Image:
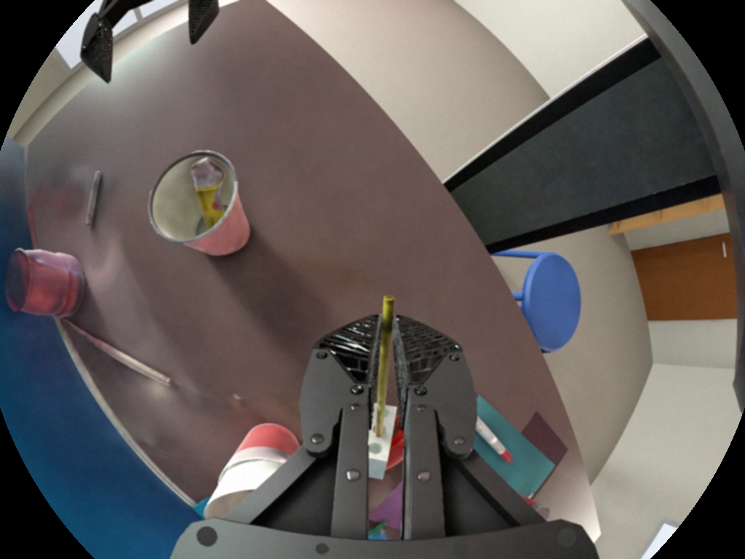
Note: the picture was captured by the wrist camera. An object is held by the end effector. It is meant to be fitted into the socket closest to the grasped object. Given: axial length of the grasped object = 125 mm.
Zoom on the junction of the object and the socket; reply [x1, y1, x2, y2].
[330, 370, 430, 470]
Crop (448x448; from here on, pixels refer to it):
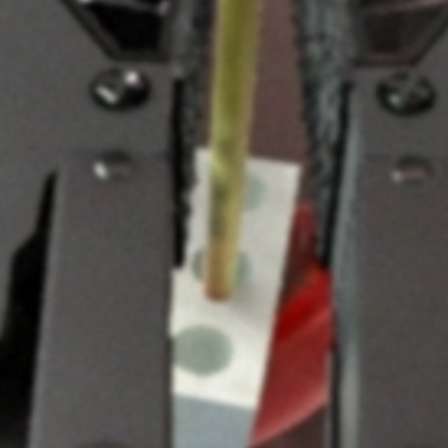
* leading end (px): x=218, y=290
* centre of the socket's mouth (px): x=221, y=266
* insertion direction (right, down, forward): [-0.09, 0.93, 0.34]
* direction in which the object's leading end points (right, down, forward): [-0.03, 0.93, 0.37]
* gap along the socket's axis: 0.0009 m
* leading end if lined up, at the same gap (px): x=221, y=263
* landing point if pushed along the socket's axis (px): x=217, y=292
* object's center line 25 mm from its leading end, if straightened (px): x=234, y=205
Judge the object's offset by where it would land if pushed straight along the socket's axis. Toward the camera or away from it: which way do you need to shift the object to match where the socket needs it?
Away
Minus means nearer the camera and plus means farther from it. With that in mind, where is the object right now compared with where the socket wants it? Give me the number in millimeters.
-6.6 mm
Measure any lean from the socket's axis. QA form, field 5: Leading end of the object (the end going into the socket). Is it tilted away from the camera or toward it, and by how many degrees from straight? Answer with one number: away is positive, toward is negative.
2°
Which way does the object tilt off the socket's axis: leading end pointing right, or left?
right
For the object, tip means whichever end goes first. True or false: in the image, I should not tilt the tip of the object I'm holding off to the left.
False
